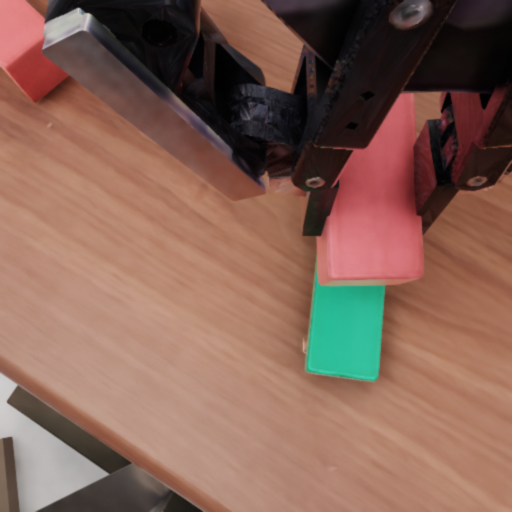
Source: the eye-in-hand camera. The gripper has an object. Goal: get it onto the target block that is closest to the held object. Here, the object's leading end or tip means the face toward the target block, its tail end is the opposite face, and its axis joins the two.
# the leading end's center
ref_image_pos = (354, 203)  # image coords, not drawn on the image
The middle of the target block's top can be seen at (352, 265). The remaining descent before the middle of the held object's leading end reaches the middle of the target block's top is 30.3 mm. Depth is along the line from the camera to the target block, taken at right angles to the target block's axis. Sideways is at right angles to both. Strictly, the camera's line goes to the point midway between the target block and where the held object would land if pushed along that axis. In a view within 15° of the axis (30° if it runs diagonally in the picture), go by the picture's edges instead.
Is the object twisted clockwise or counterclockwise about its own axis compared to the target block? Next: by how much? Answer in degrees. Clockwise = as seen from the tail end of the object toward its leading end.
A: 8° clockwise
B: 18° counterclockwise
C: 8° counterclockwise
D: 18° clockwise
C
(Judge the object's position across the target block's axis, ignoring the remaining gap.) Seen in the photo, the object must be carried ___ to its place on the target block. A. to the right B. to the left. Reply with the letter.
A
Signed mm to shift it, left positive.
-9.1 mm
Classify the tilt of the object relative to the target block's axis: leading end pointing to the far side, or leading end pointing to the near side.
far side
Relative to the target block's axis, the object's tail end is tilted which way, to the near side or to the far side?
near side
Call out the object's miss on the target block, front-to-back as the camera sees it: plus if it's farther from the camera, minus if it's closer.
+12.8 mm
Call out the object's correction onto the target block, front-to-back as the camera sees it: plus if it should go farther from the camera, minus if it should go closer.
-12.8 mm
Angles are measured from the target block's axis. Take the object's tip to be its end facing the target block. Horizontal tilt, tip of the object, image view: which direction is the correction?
Right
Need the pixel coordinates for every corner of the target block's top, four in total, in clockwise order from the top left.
(327, 162), (394, 169), (379, 382), (305, 372)
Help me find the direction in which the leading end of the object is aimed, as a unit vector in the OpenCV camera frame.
[0.02, 0.13, 0.99]
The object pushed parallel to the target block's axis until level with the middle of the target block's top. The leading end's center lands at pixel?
(344, 230)
